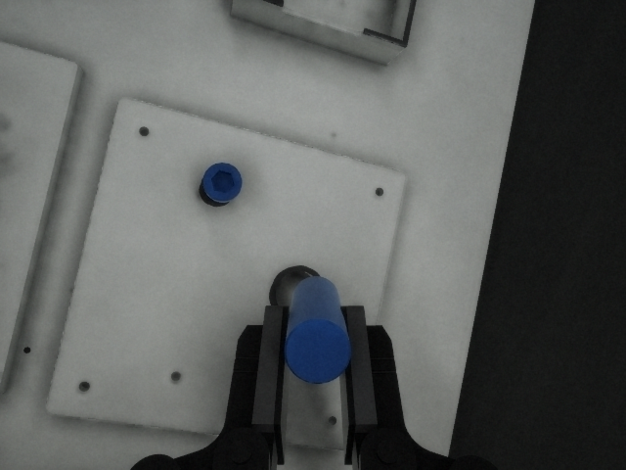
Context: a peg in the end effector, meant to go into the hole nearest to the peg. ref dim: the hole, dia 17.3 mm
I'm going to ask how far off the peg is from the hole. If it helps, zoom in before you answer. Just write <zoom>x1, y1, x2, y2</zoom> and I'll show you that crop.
<zoom>240, 210, 430, 400</zoom>
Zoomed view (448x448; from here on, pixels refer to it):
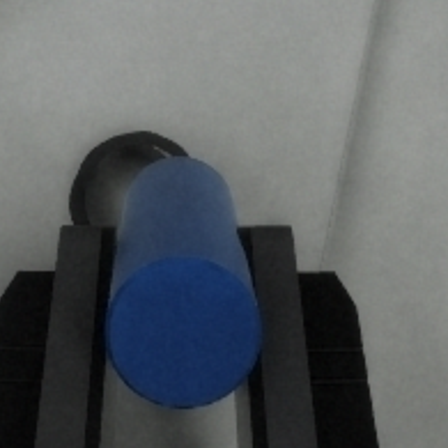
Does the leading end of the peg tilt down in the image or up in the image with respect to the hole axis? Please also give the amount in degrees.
8° up
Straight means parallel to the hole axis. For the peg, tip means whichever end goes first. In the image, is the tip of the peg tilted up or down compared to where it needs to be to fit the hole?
up
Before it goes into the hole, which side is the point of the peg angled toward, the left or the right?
It's angled toward the right.
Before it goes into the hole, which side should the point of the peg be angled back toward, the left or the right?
It should be angled back toward the left.
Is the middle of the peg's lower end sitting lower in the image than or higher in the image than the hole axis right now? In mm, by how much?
0 mm
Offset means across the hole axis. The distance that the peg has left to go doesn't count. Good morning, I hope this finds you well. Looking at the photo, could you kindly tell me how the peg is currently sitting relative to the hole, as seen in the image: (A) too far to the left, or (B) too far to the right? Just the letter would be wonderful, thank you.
B
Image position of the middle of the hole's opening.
(138, 198)
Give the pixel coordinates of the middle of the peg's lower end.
(178, 209)
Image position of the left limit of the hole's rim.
(84, 199)
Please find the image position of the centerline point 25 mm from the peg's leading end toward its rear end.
(179, 260)
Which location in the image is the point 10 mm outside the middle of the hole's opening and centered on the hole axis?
(152, 205)
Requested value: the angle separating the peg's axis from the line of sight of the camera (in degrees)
14
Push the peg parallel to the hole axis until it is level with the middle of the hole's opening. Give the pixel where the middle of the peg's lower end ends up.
(150, 196)
